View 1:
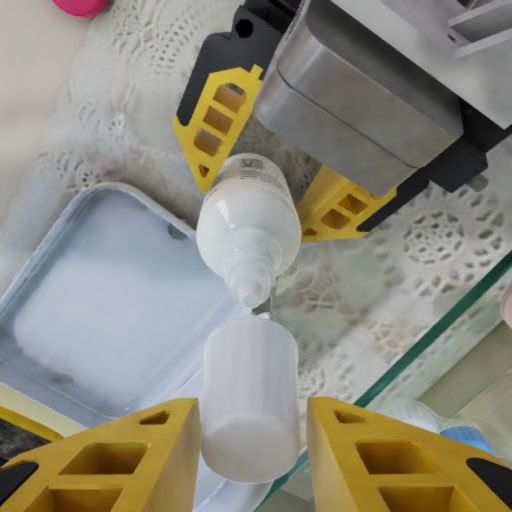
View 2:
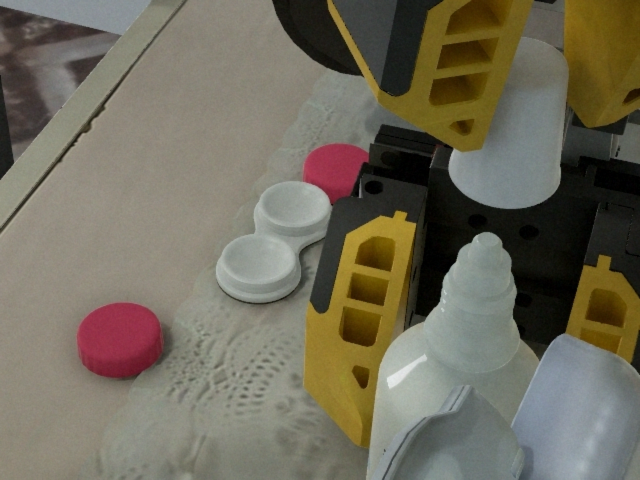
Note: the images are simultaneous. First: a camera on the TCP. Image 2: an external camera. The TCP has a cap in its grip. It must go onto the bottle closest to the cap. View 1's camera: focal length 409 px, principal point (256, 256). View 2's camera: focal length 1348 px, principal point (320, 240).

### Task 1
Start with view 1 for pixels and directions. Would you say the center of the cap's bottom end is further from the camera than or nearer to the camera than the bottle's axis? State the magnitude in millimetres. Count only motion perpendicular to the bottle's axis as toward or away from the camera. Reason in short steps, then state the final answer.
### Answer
View 1: leading end at (251, 354), bottle at (250, 301)
View 2: leading end at (504, 173), bottle at (488, 239)
Let g be the gap along the axis, d the offset away from view 1's camera, and s the offset to the right in view 1
s ≈ 0.0 mm
In view 1 it looks 14.1 mm out along the axis: 0.52 g + 0.85 d = 14.1
In view 2 it looks 14.9 mm out along the axis: 0.75 g - 0.59 d + 0.29 s = 14.9
Solving: g = 22.2 mm, d = 3.0 mm
So: further, 3.0 mm

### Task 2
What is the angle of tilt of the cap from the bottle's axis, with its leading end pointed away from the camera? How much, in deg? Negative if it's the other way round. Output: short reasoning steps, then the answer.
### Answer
Leading end at (251, 354)
30 mm back along its center line: (250, 452)
If it were straight, that would be at (251, 452)
The difference has a component of 0.1 px further from the camera
At about 3.53 px/mm, that's 0.1 / 3.53 = 0.0 mm
Its tail end leans asin(0.0 / 30) = 0° that way
So: 0
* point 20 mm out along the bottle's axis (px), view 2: (498, 172)
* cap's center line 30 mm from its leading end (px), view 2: (520, 61)
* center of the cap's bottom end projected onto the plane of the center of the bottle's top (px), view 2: (492, 247)
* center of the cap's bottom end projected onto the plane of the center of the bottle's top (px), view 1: (250, 309)

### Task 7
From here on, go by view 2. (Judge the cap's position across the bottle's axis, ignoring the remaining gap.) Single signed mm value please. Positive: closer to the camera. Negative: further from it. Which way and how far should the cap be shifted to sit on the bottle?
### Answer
-2.6
